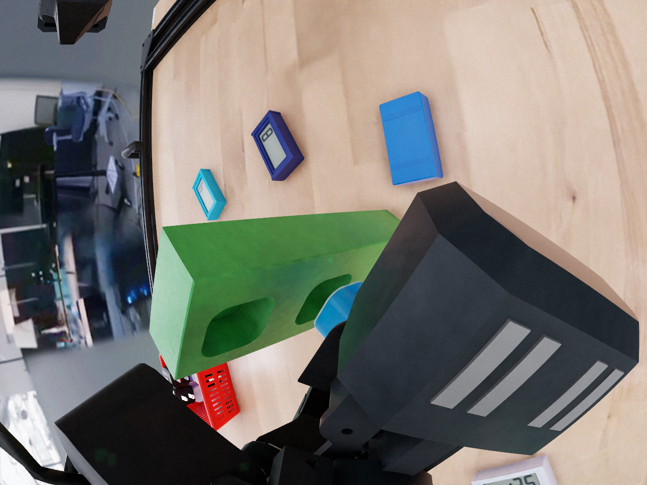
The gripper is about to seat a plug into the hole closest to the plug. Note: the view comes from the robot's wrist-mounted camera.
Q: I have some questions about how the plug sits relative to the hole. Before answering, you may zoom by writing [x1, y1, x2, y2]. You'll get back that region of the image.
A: [230, 200, 370, 340]
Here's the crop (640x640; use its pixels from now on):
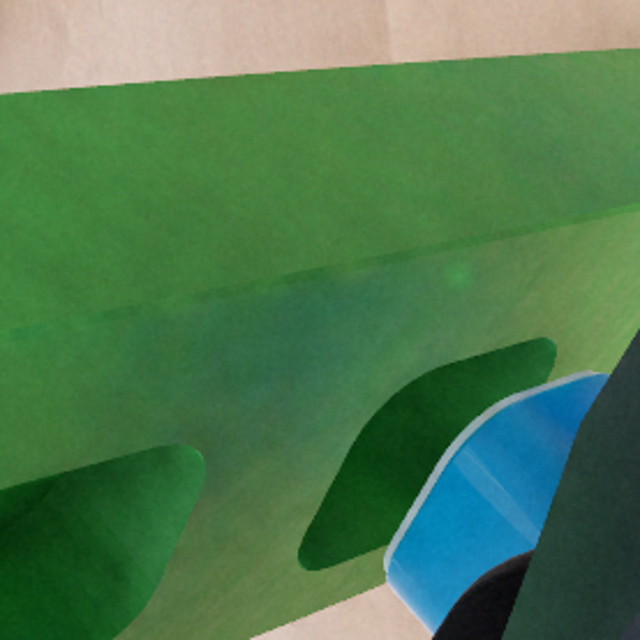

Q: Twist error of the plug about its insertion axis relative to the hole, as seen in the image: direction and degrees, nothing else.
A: clockwise 2°

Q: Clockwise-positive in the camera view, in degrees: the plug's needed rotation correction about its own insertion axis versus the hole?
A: -2°

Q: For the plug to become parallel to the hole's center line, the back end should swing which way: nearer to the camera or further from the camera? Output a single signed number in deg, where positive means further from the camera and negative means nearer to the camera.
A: -1

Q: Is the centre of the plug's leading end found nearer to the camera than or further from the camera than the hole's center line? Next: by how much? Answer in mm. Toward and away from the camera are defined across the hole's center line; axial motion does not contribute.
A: 11.7 mm nearer

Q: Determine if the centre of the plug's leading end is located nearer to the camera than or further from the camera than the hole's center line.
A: nearer
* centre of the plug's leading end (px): [487, 466]
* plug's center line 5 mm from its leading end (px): [516, 495]
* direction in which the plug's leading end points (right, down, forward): [-0.66, -0.60, 0.46]
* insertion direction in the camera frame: [-0.64, -0.60, 0.48]
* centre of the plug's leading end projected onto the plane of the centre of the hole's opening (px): [429, 406]
